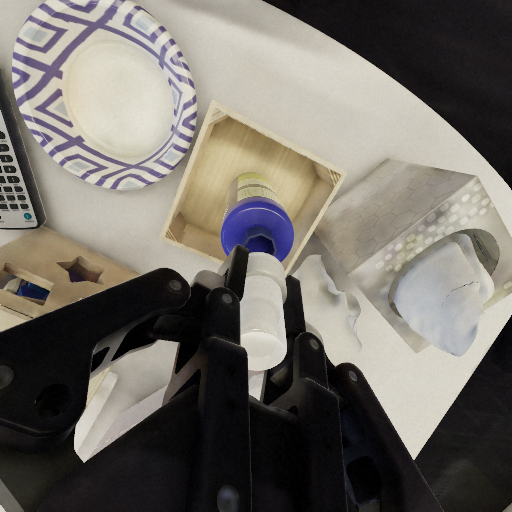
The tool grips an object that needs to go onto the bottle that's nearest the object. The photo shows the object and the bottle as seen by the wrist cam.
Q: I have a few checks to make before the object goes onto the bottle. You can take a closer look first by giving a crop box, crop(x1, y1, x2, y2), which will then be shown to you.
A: crop(160, 220, 330, 390)
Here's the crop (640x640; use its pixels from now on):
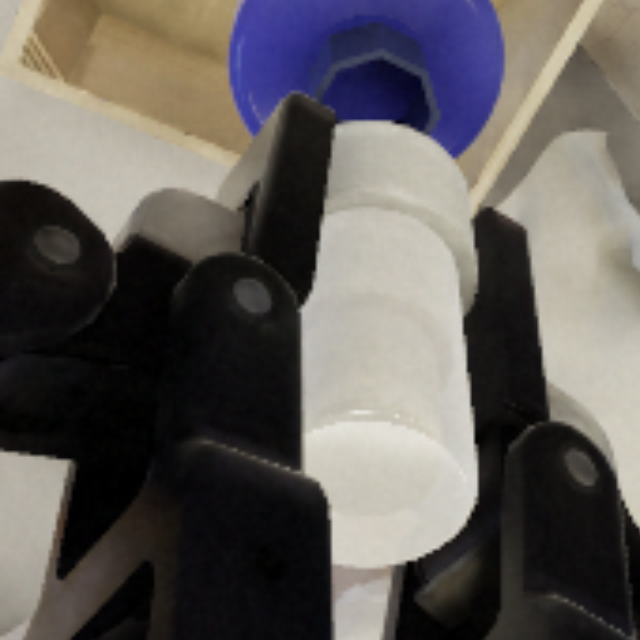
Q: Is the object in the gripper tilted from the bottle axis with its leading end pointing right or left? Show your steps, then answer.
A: Leading end at x=368, y=208
50 mm back along its center line: x=365, y=486
If it were straight, that would be at x=399, y=456
The difference has a component of 38.9 px left
At about 10.4 px/mm, that's 38.9 / 10.4 = 3.7 mm
Its tail end leans asin(3.7 / 50) = 4° that way, so its leading end points right
Answer: Right
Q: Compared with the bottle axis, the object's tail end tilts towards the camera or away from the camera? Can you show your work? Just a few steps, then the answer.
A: If it were straight, the object would be seen about 28° from end-on
It's seen about 33° from end-on
Its tail end leans 33 - 28 = 5° away from the camera, so its leading end points towards the camera
Answer: Away
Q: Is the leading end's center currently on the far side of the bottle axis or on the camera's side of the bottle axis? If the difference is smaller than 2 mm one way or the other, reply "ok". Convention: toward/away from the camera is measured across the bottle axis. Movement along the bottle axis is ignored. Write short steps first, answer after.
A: Leading end at x=368, y=208, bottle at x=374, y=112
Gap along the axis ≈ 33.9 mm
Pushed straight on, it lands at x=356, y=112
Its miss has a component of 2.8 px towards the camera
Scale that way ≈ 5.55 px/mm
Offset = 2.8 / 5.55 = 0.5 mm
Answer: ok
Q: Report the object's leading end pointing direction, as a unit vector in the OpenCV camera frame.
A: [0.01, -0.48, 0.88]
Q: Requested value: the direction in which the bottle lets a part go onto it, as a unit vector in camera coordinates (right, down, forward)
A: [-0.05, -0.41, 0.91]
